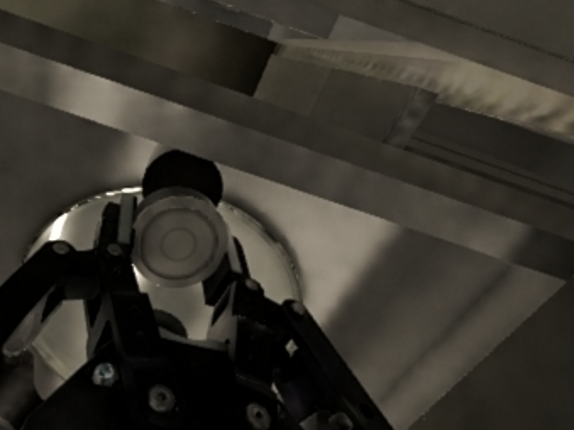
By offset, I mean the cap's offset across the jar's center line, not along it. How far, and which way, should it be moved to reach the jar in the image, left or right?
2 mm right
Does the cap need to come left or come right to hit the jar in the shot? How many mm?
Right, 2 mm
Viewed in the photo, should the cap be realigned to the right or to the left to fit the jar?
Right
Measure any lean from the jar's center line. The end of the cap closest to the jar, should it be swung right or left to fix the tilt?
It should be swung right.
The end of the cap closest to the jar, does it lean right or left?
It leans left.
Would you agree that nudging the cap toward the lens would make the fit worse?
No
